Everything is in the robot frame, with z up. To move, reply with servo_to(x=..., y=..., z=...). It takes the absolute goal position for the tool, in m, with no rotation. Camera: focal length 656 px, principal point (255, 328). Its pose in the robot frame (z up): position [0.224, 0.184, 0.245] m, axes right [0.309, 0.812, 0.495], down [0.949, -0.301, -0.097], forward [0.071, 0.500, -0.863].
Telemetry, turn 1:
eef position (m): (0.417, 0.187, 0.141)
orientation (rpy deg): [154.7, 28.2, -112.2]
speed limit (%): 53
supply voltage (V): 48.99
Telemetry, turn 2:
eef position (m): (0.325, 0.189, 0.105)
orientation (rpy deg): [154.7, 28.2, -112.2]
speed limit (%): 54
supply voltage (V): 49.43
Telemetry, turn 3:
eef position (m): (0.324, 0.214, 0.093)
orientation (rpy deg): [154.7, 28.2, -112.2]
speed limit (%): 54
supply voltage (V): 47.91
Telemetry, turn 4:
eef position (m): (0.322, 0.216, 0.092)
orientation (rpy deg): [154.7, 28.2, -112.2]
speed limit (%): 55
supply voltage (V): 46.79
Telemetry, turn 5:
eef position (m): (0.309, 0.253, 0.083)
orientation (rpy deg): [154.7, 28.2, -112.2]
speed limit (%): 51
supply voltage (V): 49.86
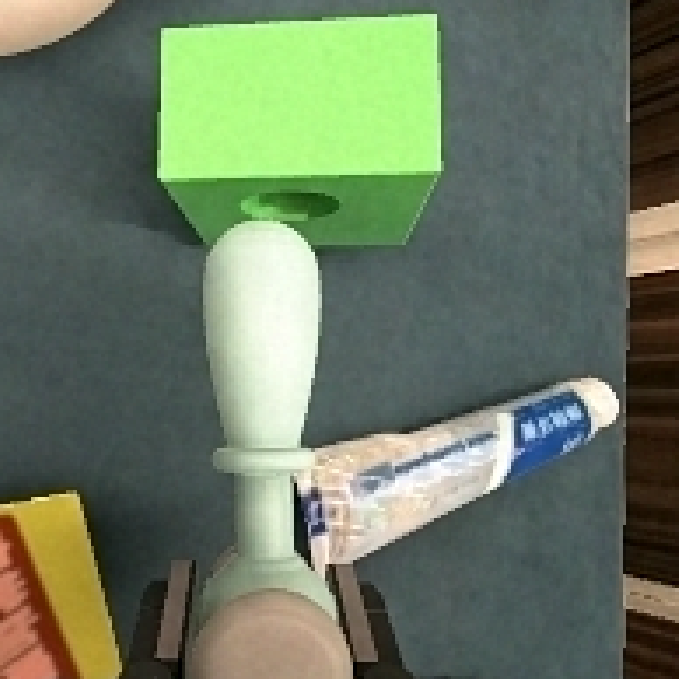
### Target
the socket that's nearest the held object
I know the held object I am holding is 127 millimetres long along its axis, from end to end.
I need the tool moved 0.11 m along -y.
servo_to(x=0.309, y=0.143, z=0.083)
